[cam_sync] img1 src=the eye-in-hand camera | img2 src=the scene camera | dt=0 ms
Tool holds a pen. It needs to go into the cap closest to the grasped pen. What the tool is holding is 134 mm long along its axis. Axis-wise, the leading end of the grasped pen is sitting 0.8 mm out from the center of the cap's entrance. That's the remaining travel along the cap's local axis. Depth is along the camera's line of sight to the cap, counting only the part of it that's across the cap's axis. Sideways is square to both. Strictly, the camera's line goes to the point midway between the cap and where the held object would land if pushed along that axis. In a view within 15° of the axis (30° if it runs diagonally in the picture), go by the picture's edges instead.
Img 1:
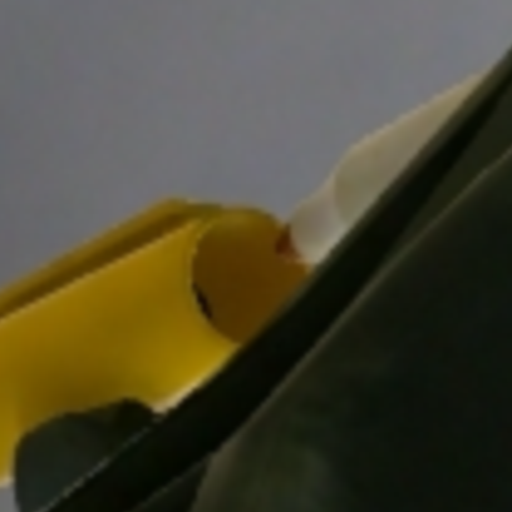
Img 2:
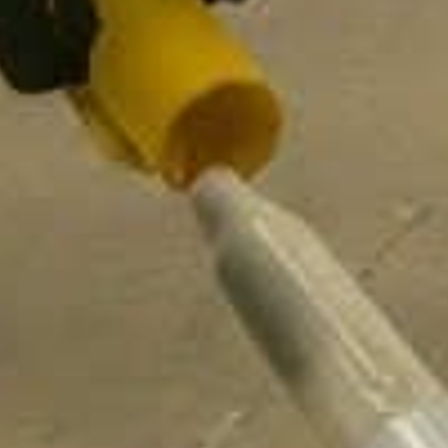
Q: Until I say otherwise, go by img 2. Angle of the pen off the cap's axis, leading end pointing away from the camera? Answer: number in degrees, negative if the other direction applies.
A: 0
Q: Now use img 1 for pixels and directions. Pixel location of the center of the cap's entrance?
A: (250, 281)
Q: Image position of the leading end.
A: (280, 249)
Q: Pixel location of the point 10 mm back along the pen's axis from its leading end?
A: (357, 210)
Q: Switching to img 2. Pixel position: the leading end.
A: (189, 158)
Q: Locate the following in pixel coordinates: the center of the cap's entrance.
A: (221, 138)
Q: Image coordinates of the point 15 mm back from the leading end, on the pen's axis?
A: (275, 275)
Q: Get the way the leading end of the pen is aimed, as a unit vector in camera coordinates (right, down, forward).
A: [-0.40, -0.46, 0.79]
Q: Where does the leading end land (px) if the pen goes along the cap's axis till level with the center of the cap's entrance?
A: (185, 152)
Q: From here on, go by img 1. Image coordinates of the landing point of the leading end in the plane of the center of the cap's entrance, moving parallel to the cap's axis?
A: (274, 253)
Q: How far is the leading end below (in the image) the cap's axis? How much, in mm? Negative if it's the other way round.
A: -1
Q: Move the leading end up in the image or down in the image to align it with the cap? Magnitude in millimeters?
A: Down, 1 mm
